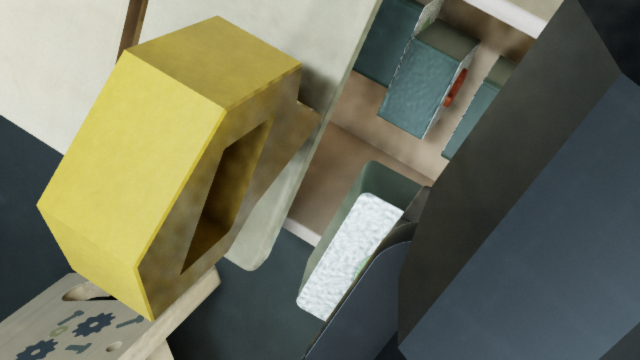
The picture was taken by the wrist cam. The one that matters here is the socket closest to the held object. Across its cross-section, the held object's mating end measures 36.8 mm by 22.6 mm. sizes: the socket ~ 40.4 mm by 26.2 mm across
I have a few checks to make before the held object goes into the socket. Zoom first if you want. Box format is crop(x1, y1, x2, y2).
crop(60, 0, 410, 350)
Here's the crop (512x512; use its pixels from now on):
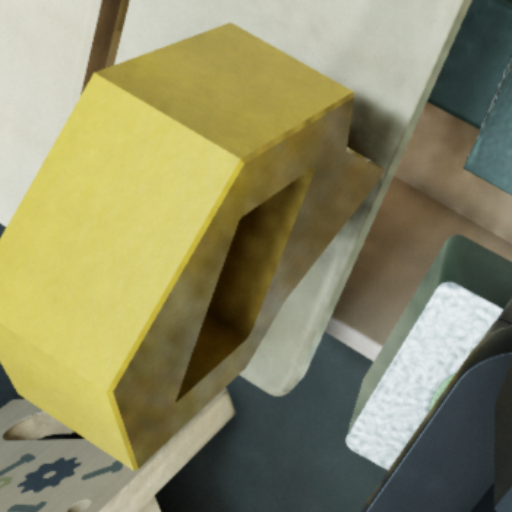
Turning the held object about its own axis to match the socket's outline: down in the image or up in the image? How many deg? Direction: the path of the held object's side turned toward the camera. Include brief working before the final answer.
Across its leading end, its midline runs from [351, 412] to [445, 251]
Matched to the socket, that would run from [354, 403] to [443, 258]
So it's rolled about 9° up in the image
=> down, 9 degrees
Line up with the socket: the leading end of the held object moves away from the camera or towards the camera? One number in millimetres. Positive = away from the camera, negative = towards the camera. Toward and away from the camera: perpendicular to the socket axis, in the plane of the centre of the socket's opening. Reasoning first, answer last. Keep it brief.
Leading end at [396, 335], socket at [245, 284]
Gap along the axis ≈ 26.3 mm
Pushed straight in, it lands at [270, 258]
Its miss has a component of 7.5 px away from the camera
Scale that way ≈ 1.5 px/mm
Offset = 7.5 / 1.5 = 5.0 mm
=> -5.0
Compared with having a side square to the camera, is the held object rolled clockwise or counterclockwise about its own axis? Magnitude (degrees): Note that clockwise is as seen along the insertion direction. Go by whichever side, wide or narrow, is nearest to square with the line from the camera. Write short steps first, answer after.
Across its leading end, its midline runs from [351, 412] to [445, 251]
Square to the camera, that would run from [348, 428] to [443, 242]
So it's rolled about 27° counterclockwise
=> counterclockwise, 27 degrees
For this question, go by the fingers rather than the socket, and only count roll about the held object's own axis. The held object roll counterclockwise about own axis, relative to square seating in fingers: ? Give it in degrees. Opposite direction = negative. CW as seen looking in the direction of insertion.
-9
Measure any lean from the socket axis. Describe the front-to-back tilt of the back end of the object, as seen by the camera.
Leaning away from the camera
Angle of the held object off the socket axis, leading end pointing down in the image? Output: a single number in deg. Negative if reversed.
4
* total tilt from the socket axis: 14 degrees
